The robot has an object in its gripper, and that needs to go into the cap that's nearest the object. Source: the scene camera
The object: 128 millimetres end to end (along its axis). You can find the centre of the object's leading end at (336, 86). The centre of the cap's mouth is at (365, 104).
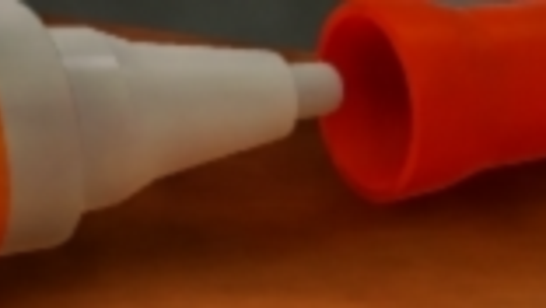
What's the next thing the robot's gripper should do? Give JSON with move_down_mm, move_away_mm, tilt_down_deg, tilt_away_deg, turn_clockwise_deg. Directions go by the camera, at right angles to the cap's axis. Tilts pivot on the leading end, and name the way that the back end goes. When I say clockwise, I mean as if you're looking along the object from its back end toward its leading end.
{"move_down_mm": 1.5, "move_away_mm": 0.4, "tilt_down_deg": 0, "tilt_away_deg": 1, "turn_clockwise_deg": 0}
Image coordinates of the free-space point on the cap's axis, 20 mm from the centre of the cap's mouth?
(120, 137)
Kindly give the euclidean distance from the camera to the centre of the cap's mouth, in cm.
14.7 cm
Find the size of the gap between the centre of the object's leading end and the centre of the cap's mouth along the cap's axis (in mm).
2.5 mm
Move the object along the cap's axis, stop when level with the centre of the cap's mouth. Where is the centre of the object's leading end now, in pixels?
(364, 83)
